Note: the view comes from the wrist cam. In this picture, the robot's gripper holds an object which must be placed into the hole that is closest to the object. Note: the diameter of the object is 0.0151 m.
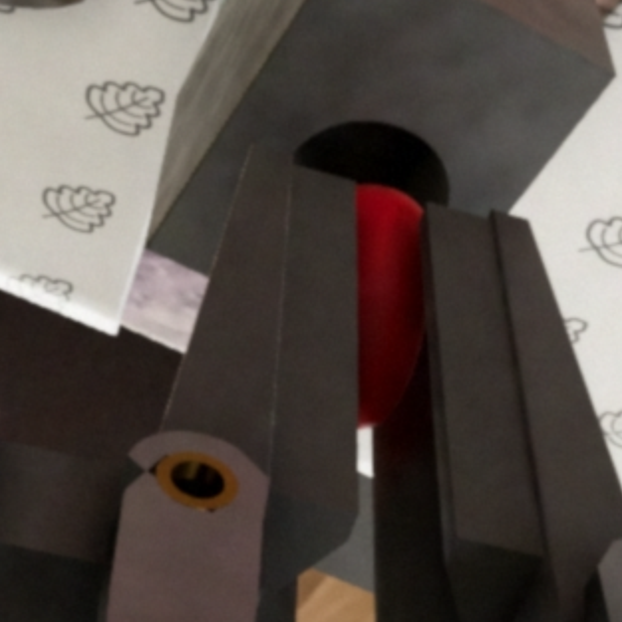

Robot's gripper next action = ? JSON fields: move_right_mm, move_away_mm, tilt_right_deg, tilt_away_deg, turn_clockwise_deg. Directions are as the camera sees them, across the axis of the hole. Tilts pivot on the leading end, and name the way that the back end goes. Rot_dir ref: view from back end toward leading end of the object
{"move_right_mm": -0.4, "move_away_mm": 0.6, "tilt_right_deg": 1, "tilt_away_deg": 0, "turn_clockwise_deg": 0}
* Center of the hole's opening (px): (365, 193)
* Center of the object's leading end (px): (368, 236)
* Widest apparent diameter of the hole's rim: 170 px
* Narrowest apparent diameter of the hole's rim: 141 px
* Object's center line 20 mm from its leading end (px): (364, 343)
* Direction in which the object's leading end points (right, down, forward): [-0.02, -0.52, 0.85]
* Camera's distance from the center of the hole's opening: 19.1 cm
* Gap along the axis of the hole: 10 mm
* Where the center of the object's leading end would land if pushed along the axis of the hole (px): (368, 189)
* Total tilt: 1°
